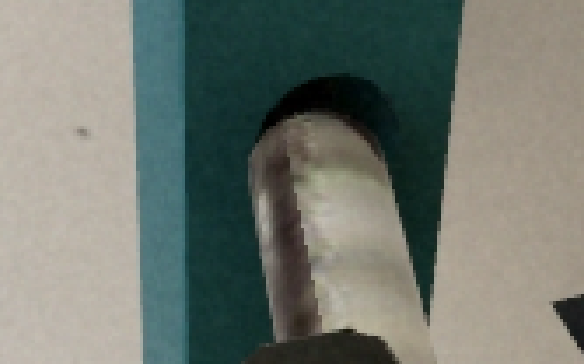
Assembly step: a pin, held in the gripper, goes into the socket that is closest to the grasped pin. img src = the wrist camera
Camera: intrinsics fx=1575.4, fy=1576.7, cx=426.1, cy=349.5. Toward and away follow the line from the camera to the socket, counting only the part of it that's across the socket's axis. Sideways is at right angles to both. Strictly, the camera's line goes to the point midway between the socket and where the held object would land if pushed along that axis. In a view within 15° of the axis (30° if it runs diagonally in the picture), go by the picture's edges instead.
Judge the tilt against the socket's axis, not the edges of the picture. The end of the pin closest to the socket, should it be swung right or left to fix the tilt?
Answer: It should be swung left.
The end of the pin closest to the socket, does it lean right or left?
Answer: It leans right.
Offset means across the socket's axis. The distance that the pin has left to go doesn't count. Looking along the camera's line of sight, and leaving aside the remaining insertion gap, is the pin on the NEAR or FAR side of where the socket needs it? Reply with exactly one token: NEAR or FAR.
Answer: NEAR
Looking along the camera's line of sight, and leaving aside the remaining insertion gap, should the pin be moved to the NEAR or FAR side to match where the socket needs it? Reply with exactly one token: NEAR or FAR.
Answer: FAR
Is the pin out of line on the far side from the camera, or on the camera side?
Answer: On the camera side, 2 mm.
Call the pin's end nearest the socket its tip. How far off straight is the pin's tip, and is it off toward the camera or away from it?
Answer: 4°, toward the camera
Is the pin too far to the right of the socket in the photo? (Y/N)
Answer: N
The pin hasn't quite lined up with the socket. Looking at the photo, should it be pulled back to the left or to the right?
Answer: It should be pulled back to the right.
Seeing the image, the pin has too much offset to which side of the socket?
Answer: The left
